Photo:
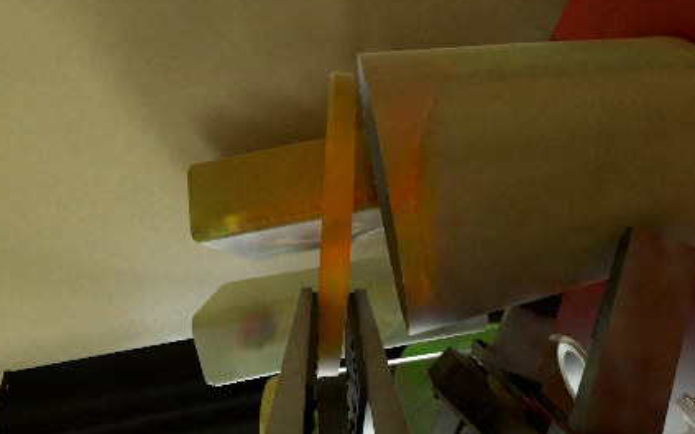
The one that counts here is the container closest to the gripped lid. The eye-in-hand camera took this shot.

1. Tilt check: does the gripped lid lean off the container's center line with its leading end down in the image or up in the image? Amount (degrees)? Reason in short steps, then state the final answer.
Leading end at [342, 225]
10 mm back along its center line: [321, 224]
If it were straight, that would be at [322, 229]
The difference has a component of 4.9 px up in the image
At about 2.06 px/mm, that's 4.9 / 2.06 = 2.4 mm
Its rear end leans asin(2.4 / 10) = 14° that way, so its leading end points down in the image
Answer: down, 14 deg

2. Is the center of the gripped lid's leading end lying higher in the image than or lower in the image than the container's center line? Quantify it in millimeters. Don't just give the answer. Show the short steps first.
Leading end at [342, 225], container at [381, 198]
Gap along the axis ≈ 21.2 mm
Pushed straight on, it lands at [385, 217]
Its miss has a component of 19.0 px down in the image
Scale that way ≈ 2.06 px/mm
Offset = 19.0 / 2.06 = 9.2 mm
Answer: lower, 9.2 mm

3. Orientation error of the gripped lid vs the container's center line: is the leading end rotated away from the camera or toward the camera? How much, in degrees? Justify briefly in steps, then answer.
If it were straight, the gripped lid would be seen about 94° from end-on
It's seen about 87° from end-on
Its rear end leans 94 - 87 = 7° toward the camera, so its leading end points away from the camera
Answer: away, 7 deg
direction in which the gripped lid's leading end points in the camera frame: [1.00, 0.05, 0.07]
